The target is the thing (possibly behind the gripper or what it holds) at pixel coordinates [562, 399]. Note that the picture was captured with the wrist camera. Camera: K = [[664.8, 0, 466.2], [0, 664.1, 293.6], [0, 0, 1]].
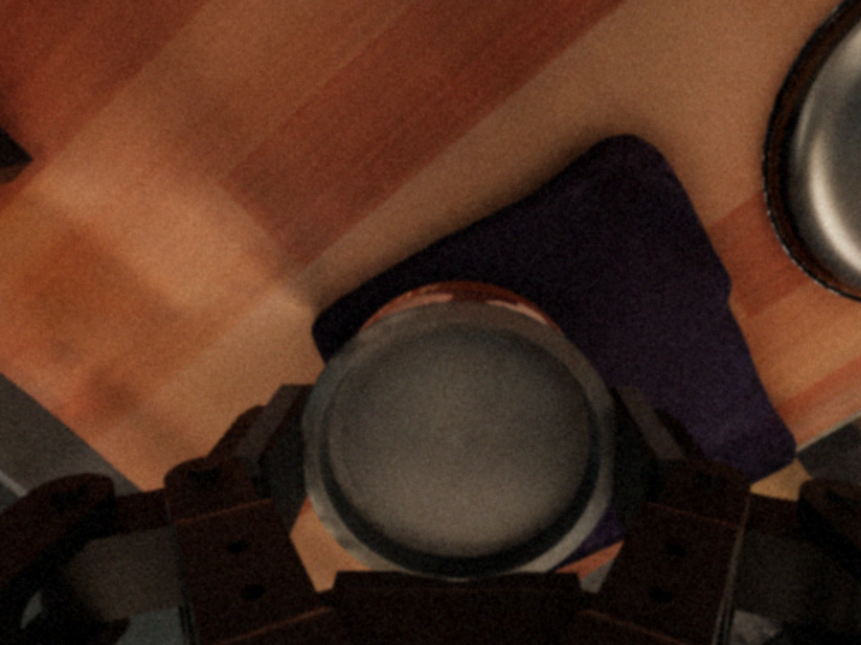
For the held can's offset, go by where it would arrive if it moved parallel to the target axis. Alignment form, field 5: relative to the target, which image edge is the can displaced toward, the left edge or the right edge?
Left edge

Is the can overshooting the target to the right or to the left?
left

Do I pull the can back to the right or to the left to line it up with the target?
right

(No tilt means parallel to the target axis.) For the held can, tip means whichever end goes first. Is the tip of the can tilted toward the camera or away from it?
away

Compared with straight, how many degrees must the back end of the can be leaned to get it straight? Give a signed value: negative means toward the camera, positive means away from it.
+8°

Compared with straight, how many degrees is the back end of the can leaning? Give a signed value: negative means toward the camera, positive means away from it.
-8°

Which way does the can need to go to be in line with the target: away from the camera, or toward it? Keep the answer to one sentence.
It needs to go away from the camera.
